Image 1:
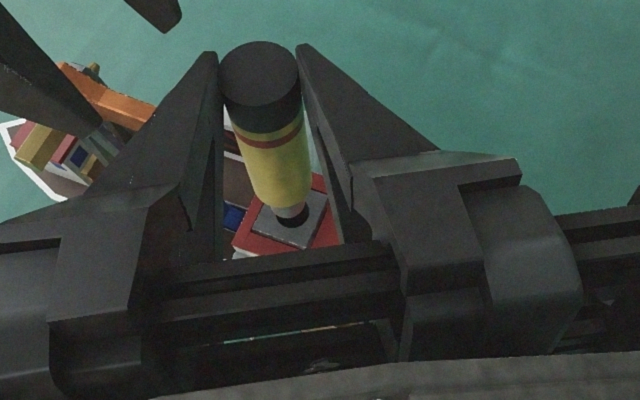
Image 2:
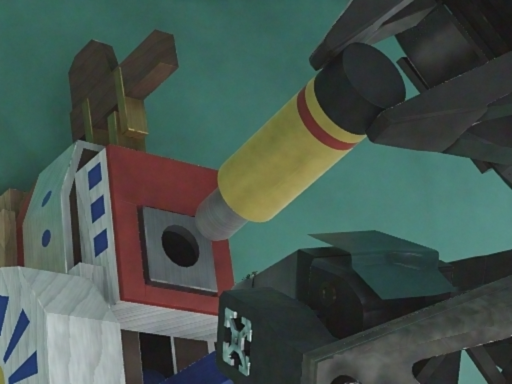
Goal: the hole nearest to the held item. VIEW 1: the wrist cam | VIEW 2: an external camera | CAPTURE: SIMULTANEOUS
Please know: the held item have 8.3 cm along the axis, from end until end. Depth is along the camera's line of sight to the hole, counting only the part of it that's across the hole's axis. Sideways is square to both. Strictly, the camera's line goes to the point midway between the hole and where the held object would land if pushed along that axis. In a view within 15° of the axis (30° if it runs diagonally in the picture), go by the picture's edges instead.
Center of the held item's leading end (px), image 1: (288, 205)
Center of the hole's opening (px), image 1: (292, 212)
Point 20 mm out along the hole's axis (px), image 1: (283, 192)
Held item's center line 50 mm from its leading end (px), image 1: (272, 138)
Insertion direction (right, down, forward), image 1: [0.12, 0.42, 0.90]
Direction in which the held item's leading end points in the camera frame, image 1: [0.05, 0.44, 0.90]
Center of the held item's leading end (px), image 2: (210, 224)
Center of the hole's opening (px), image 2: (180, 245)
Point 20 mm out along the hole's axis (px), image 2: (217, 219)
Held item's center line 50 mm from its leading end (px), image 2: (303, 139)
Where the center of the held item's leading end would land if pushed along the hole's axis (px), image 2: (185, 242)
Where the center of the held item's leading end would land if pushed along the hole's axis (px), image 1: (293, 218)

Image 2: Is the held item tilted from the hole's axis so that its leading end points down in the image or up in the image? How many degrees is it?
Down, 5°

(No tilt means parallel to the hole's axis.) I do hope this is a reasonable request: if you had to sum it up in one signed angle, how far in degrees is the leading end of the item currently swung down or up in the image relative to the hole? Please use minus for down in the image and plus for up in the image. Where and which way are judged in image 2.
-5°

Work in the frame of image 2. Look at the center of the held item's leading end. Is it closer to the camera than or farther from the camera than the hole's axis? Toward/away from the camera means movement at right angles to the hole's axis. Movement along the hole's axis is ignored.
Farther

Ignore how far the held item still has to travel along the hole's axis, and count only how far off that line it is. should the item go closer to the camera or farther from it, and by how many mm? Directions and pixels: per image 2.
closer to the camera, 2.8 mm
